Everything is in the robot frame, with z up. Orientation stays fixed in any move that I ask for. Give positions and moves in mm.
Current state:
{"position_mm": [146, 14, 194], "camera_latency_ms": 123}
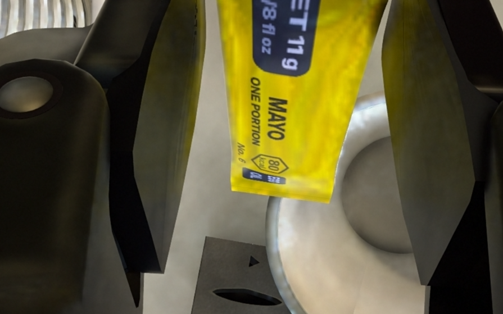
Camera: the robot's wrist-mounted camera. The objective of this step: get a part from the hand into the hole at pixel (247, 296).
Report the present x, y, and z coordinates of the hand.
[146, 14, 194]
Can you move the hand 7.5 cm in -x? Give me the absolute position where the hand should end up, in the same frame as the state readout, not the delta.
[71, 14, 194]
